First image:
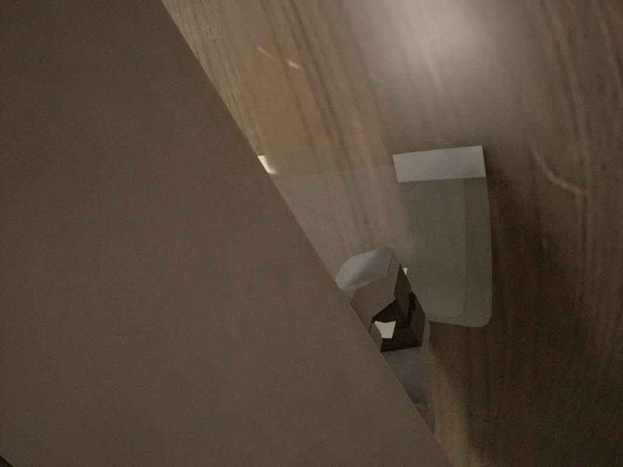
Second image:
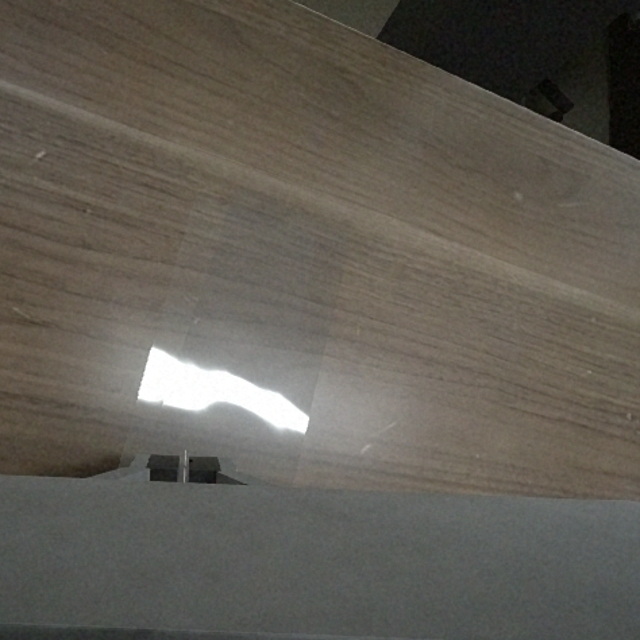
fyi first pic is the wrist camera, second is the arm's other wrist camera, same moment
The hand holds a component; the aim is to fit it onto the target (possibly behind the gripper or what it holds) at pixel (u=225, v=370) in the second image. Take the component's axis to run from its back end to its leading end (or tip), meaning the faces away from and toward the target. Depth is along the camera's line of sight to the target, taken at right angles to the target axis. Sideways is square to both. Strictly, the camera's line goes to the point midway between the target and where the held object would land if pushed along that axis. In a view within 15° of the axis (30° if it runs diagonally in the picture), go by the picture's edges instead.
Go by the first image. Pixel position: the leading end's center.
(286, 222)
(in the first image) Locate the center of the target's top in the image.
(307, 241)
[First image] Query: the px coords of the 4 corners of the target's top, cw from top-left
(197, 187), (482, 144), (491, 330), (231, 283)
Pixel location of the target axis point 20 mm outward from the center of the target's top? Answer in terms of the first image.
(275, 262)
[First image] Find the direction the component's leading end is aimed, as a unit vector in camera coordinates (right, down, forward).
[0.63, -0.38, 0.68]
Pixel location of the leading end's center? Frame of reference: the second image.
(253, 359)
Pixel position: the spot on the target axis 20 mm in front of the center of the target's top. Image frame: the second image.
(241, 359)
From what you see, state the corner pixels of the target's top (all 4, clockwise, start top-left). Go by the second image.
(195, 187), (323, 236), (258, 577), (95, 545)
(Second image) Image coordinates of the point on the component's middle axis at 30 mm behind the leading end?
(288, 338)
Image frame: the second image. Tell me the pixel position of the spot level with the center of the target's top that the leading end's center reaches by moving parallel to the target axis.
(250, 361)
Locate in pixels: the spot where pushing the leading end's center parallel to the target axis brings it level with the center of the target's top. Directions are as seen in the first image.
(290, 220)
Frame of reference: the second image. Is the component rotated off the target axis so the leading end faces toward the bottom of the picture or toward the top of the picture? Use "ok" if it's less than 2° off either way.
ok
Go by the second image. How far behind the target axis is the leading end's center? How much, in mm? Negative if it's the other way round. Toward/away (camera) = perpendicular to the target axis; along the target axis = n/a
11.9
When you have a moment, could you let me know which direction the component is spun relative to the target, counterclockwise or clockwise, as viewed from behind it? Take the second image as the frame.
Clockwise
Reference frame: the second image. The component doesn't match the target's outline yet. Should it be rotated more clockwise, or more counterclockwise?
It should be rotated more counterclockwise.
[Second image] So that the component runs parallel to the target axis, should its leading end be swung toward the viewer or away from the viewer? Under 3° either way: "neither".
neither
